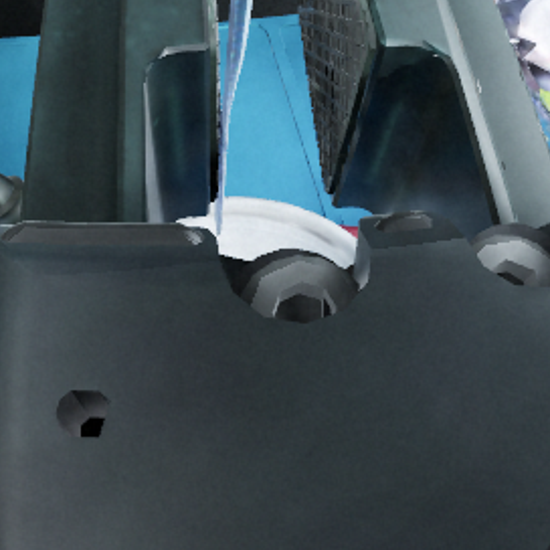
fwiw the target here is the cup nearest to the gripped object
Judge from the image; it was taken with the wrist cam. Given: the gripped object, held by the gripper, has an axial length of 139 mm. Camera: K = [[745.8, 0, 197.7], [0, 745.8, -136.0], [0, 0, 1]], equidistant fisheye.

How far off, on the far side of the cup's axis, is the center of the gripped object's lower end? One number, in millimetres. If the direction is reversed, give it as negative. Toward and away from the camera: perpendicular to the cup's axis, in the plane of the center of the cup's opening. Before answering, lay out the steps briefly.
Bottom at (219, 221), cup at (235, 334)
Gap along the axis ≈ 1.6 mm
Pushed straight in, it lands at (218, 225)
Its miss has a component of 108.7 px away from the camera
Scale that way ≈ 4.07 px/mm
Offset = 108.7 / 4.07 = 26.7 mm
So: 26.7
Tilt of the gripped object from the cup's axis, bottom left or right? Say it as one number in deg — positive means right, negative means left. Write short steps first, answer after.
Bottom at (219, 221)
50 mm back along its center line: (224, 57)
If it were straight, that would be at (223, 60)
The difference has a component of 1.0 px right
At about 5.92 px/mm, that's 1.0 / 5.92 = 0.2 mm
Its tail end leans asin(0.2 / 50) = 0° that way
So: 0
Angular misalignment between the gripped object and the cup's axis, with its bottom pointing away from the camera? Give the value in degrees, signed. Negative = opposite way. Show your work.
Bottom at (219, 221)
50 mm back along its center line: (224, 57)
If it were straight, that would be at (223, 60)
The difference has a component of 3.7 px away from the camera
At about 4.1 px/mm, that's 3.7 / 4.1 = 0.9 mm
Its tail end leans asin(0.9 / 50) = 1° that way, so its bottom points toward the camera
So: -1
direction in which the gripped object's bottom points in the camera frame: [0.00, 0.88, 0.48]
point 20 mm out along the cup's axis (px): (238, 290)
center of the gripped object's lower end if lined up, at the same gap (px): (235, 331)
